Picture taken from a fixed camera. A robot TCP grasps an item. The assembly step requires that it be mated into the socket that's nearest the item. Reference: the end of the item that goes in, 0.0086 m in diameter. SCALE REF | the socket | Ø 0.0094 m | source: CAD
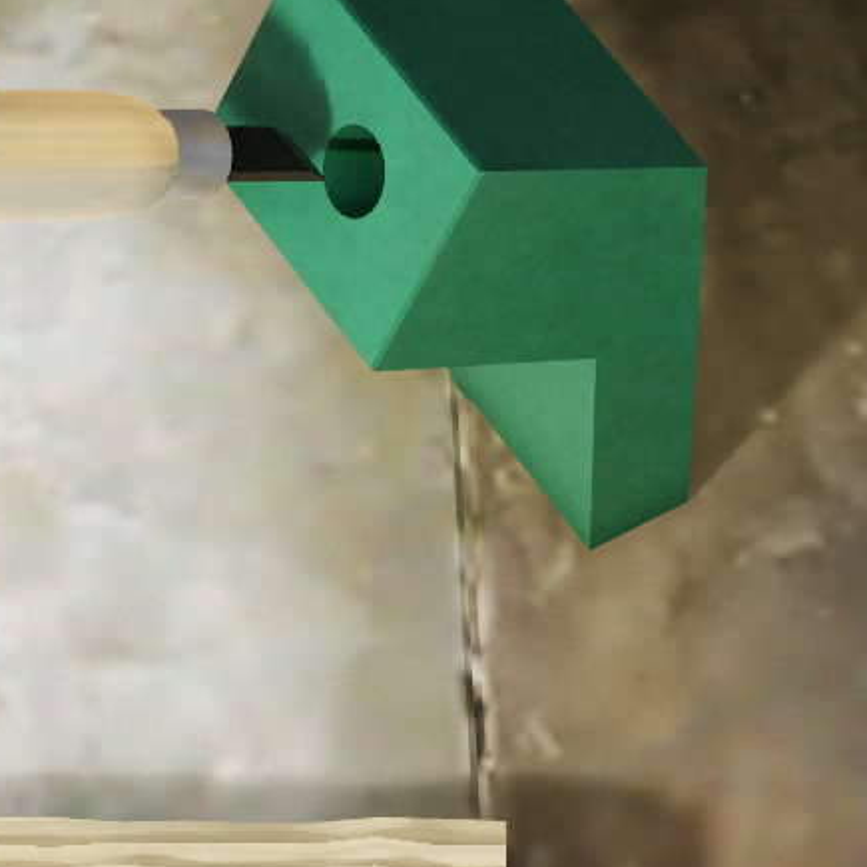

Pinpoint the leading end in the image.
(309,156)
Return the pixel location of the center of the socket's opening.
(353,171)
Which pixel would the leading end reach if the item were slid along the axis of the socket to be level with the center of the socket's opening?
(340,155)
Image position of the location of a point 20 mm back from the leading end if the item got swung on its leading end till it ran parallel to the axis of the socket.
(149,158)
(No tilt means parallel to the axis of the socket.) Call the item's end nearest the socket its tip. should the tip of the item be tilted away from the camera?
no
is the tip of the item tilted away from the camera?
yes
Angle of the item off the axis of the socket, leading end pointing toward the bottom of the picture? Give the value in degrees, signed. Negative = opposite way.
0
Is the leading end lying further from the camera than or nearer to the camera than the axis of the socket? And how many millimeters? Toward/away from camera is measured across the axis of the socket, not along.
2 mm further
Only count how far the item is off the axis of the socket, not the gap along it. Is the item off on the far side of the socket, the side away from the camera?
Yes
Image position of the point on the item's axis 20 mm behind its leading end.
(153,157)
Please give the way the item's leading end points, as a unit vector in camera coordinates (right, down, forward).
[0.68, -0.05, 0.73]
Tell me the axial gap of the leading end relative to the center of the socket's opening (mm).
4
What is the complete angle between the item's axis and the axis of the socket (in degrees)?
2
